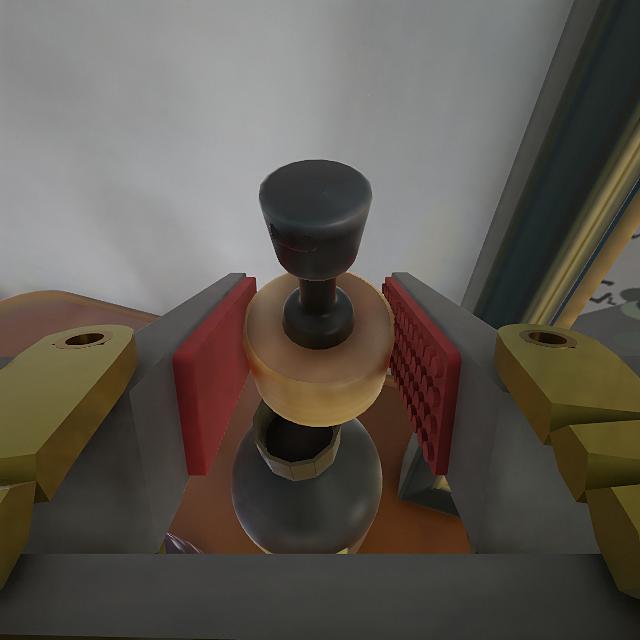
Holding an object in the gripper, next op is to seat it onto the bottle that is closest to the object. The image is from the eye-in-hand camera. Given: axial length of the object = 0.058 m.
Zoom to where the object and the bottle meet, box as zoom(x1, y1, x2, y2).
zoom(60, 180, 450, 570)
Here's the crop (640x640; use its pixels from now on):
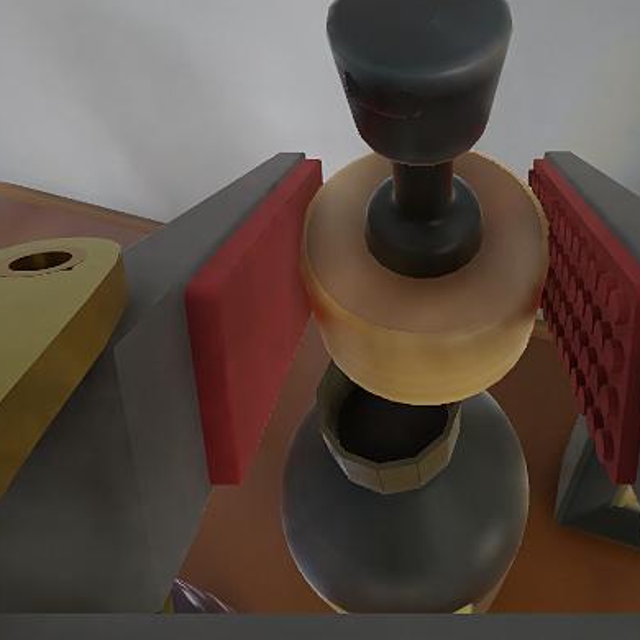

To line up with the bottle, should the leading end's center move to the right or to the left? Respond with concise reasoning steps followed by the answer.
Leading end at [426, 305], bottle at [387, 395]
Gap along the axis ≈ 35.1 mm
Pushed straight on, it lands at [430, 385]
Its miss has a component of 43.6 px to the right
Scale that way ≈ 4.57 px/mm
Offset = 43.6 / 4.57 = 9.5 mm
So: Left

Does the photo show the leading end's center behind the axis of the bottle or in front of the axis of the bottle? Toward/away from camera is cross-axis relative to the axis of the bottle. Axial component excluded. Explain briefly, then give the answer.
Leading end at [426, 305], bottle at [387, 395]
Gap along the axis ≈ 35.1 mm
Pushed straight on, it lands at [430, 385]
Its miss has a component of 4.2 px away from the viewer
Scale that way ≈ 4.34 px/mm
Offset = 4.2 / 4.34 = 1.0 mm
So: Behind

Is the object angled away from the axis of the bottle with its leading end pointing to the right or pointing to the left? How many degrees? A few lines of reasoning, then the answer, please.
Leading end at [426, 305]
50 mm back along its center line: [420, 74]
If it were straight, that would be at [414, 76]
The difference has a component of 6.4 px to the right
At about 9.04 px/mm, that's 6.4 / 9.04 = 0.7 mm
Its upper end leans asin(0.7 / 50) = 1° that way, so its leading end points to the left
So: Left, 1°

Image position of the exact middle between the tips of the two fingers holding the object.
[424, 219]

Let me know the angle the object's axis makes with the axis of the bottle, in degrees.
1°
